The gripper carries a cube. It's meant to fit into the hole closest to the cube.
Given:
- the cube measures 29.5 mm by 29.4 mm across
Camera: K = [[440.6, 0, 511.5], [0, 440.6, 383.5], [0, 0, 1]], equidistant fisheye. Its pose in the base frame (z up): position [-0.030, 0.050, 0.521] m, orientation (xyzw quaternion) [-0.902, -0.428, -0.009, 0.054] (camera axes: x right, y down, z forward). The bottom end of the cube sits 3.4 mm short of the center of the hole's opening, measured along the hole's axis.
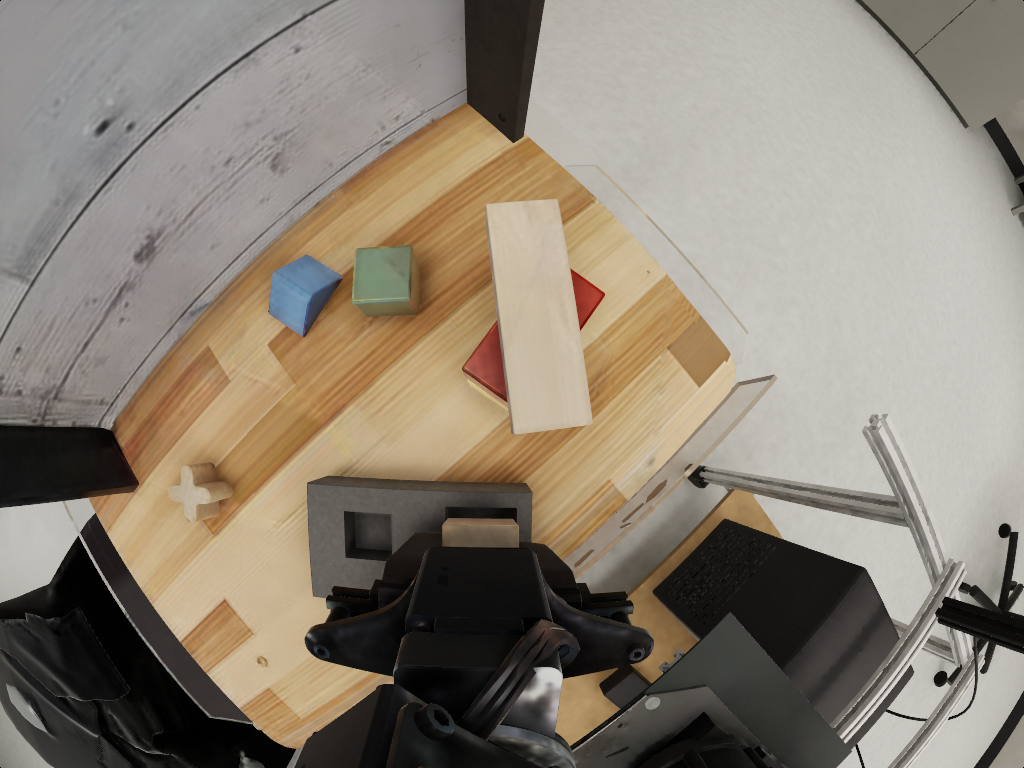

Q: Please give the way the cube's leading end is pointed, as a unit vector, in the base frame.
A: [0.10, -0.09, -0.99]
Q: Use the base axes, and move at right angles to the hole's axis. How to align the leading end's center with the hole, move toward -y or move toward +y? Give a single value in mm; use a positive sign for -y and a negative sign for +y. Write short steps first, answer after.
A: Move to the right ≈ 0.1 mm, along [0.66, 0.75, 0.00]
Move away from the viewer ≈ -3.1 mm, along [0.75, -0.66, 0.00]
y: 0.1 × 0.75 + -3.1 × -0.66 = 2.1 mm
=> -2.1
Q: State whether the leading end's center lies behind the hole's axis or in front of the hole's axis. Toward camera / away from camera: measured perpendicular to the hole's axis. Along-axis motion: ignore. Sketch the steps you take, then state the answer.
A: Leading end at (480, 550), hole at (480, 541)
Gap along the axis ≈ 3.4 mm
Pushed straight in, it lands at (480, 548)
Its miss has a component of 6.5 px away from the viewer
Scale that way ≈ 2.07 px/mm
Offset = 6.5 / 2.07 = 3.1 mm
=> Behind
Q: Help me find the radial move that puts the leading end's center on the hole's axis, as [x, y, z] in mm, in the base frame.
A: [-2.3, 2.1, 0.0]
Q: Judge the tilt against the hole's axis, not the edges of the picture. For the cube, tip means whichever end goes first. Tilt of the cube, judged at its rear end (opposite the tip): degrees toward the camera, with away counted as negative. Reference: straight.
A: 8°
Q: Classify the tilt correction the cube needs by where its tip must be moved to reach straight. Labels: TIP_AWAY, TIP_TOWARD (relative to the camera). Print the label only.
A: TIP_TOWARD
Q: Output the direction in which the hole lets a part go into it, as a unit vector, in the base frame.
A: [0.00, 0.00, -1.00]
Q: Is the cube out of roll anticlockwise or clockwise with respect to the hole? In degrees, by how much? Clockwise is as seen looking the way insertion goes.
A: 0°
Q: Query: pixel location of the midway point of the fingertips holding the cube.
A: (480, 559)
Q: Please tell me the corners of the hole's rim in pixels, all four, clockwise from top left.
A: (445, 506), (517, 507), (515, 575), (445, 573)
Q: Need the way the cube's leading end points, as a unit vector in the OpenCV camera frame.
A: [-0.07, 0.22, 0.97]
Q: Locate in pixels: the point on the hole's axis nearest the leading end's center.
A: (480, 543)
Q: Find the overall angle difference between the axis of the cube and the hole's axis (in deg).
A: 8°
